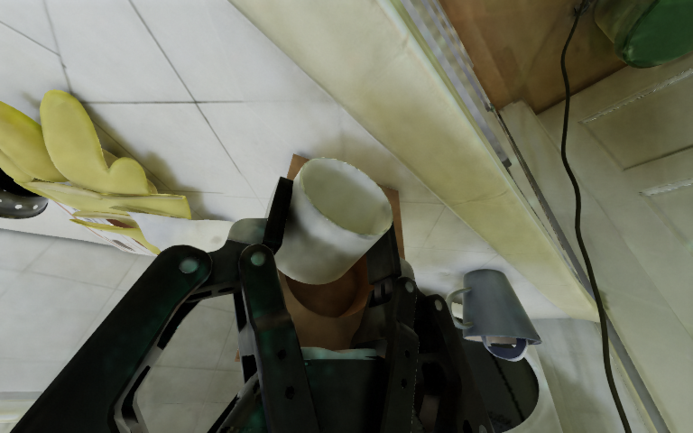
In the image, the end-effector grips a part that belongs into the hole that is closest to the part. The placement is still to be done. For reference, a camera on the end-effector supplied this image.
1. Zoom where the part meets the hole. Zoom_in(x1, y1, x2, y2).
zoom_in(170, 60, 470, 360)
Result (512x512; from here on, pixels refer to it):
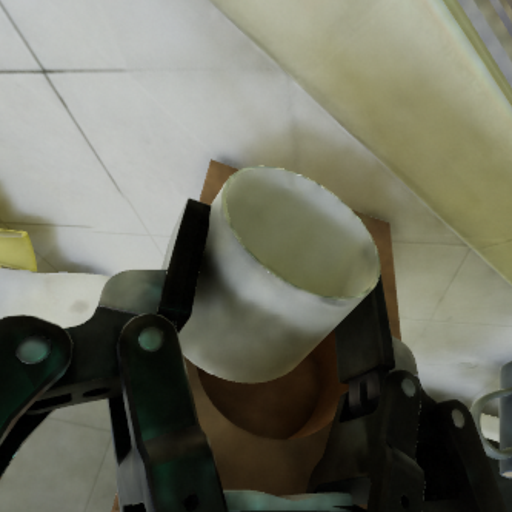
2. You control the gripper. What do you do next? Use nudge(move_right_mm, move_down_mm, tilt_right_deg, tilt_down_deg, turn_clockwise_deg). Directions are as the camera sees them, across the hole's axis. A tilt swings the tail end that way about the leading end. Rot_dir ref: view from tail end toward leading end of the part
nudge(20.0, 12.6, -7, 7, 0)
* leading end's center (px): (239, 312)
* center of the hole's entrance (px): (280, 355)
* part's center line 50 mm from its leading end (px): (304, 234)
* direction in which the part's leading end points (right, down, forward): [-0.50, 0.55, 0.67]
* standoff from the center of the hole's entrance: 0.69 cm
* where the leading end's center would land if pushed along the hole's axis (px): (235, 318)
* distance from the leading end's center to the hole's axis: 2.36 cm
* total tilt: 10 deg
